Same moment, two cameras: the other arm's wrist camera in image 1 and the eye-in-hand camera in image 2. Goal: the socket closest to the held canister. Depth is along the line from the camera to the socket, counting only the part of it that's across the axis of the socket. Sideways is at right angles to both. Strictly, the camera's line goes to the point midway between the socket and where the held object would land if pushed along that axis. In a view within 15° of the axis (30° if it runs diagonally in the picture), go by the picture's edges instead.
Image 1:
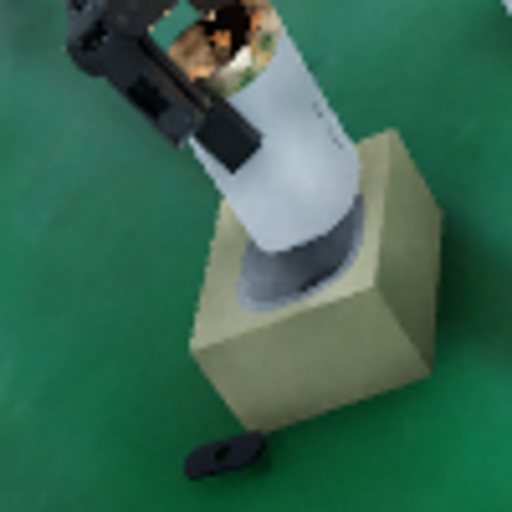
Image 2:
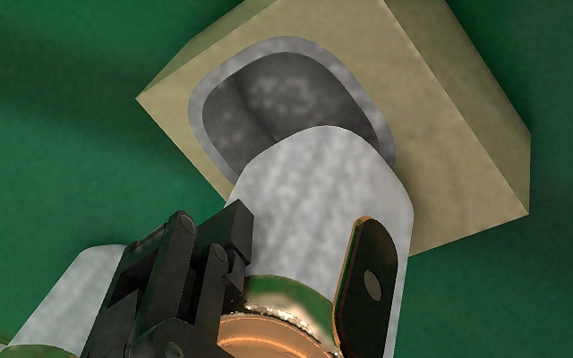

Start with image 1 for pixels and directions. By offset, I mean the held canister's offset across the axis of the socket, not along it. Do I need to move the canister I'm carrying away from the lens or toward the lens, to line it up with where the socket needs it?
I need to move it toward the lens.
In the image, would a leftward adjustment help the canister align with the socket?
Yes
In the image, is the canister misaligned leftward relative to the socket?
No
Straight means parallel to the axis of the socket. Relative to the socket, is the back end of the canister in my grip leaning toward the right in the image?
No
